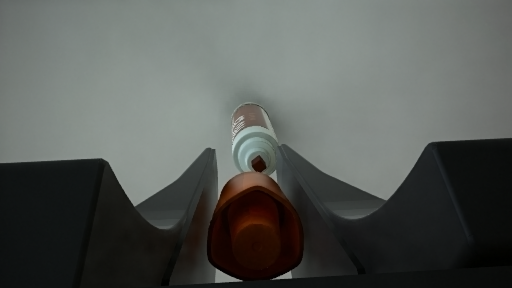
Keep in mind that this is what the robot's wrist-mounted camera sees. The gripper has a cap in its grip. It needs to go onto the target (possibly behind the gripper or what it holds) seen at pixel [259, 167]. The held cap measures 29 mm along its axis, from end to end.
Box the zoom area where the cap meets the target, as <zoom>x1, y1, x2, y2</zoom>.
<zoom>180, 100, 330, 250</zoom>
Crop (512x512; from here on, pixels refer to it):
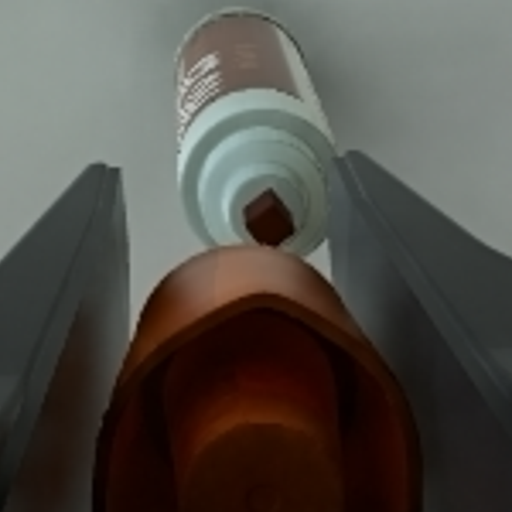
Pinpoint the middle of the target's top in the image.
x=270, y=229
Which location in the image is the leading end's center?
x=243, y=349
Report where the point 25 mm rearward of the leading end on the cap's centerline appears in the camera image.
x=258, y=477
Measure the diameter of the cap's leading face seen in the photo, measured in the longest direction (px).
221 px
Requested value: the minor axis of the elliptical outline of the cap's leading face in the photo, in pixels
212 px
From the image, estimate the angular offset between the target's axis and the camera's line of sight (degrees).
13 deg
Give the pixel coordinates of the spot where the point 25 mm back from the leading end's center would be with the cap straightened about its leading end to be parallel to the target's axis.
x=257, y=477
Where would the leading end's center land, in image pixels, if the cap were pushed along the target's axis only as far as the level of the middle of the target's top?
x=229, y=215
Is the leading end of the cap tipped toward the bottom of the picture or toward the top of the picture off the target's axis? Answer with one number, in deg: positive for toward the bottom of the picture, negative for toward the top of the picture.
0
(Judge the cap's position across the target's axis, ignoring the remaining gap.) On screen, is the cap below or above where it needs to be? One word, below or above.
above
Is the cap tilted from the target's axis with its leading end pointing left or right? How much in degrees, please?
0 deg
